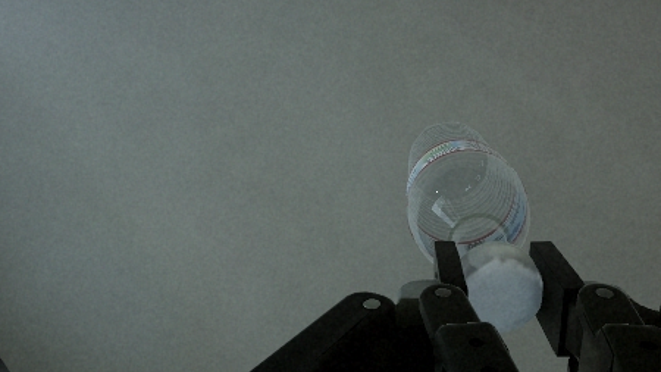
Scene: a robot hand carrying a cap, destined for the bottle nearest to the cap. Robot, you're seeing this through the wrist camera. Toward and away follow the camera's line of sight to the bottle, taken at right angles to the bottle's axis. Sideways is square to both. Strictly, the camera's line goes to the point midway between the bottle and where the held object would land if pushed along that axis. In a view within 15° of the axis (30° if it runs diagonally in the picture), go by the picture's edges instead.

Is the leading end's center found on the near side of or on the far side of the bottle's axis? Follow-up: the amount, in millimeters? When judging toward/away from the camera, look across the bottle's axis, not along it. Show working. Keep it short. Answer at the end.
Leading end at (494, 280), bottle at (482, 252)
Gap along the axis ≈ 39.1 mm
Pushed straight on, it lands at (478, 238)
Its miss has a component of 15.0 px to the near side
Scale that way ≈ 2.24 px/mm
Offset = 15.0 / 2.24 = 6.7 mm
Final answer: 6.7 mm to the near side
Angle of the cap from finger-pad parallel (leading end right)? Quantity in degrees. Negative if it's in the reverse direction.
-1
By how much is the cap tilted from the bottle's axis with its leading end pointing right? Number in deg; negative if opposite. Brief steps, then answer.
Leading end at (494, 280)
10 mm back along its center line: (499, 294)
If it were straight, that would be at (499, 294)
The difference has a component of 0.4 px right
At about 3.21 px/mm, that's 0.4 / 3.21 = 0.1 mm
Its rear end leans asin(0.1 / 10) = 1° that way, so its leading end points left
Final answer: -1
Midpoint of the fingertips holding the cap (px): (490, 265)
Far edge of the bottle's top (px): (491, 275)
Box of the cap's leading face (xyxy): [451, 240, 536, 317]
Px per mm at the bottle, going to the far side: 2.2
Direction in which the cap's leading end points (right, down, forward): [0.02, -0.33, 0.94]
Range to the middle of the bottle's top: 20.4 cm
